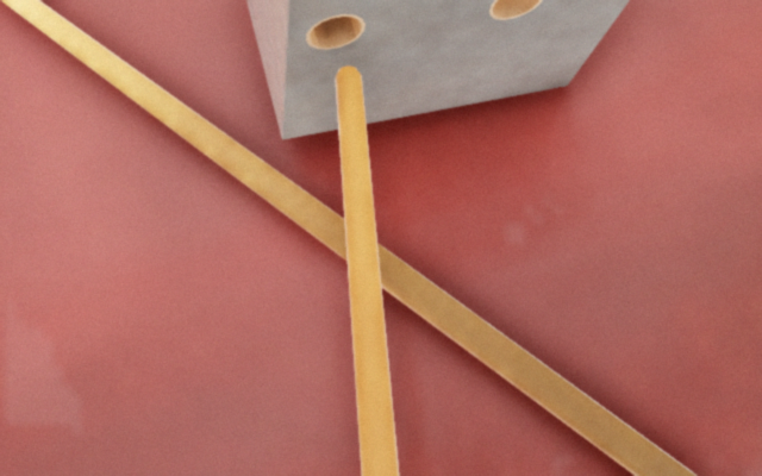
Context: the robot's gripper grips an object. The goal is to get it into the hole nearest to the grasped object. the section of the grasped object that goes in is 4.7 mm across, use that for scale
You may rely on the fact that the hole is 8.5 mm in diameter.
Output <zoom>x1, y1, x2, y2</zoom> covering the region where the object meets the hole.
<zoom>210, 0, 490, 280</zoom>
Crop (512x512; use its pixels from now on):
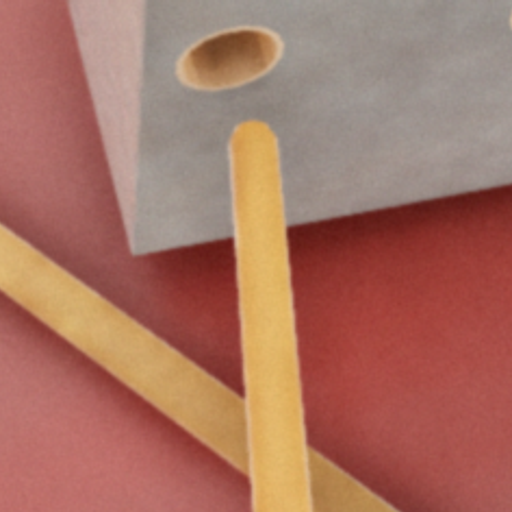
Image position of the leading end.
[251, 129]
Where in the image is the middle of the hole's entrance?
[229, 59]
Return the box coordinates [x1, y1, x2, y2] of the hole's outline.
[182, 30, 276, 87]
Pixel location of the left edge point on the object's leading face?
[227, 132]
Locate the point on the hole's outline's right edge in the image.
[277, 45]
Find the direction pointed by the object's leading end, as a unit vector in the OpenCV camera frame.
[-0.08, -0.96, 0.27]
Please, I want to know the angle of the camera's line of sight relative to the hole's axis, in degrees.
60°
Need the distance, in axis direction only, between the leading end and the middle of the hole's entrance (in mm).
5.3 mm
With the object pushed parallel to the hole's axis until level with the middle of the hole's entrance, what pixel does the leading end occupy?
[237, 77]
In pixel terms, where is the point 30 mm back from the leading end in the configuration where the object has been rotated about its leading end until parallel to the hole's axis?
[342, 445]
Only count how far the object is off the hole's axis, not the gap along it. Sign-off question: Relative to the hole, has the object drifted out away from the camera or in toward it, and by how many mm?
Out away from the camera, 3.4 mm
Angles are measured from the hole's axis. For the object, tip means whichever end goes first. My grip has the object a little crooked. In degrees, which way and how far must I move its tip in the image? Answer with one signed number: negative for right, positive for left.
10°
